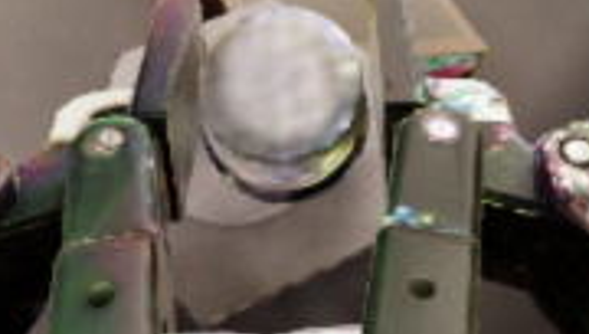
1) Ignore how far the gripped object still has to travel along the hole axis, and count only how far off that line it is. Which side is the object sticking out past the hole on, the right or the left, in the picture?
right
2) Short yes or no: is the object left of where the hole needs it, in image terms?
No
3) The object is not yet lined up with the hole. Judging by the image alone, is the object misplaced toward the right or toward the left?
Toward the right
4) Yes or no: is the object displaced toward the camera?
Yes
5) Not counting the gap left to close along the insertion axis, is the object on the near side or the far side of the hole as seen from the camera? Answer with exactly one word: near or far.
near
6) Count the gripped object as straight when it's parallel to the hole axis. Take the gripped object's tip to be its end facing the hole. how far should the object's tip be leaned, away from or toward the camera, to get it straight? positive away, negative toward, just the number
-8.0°
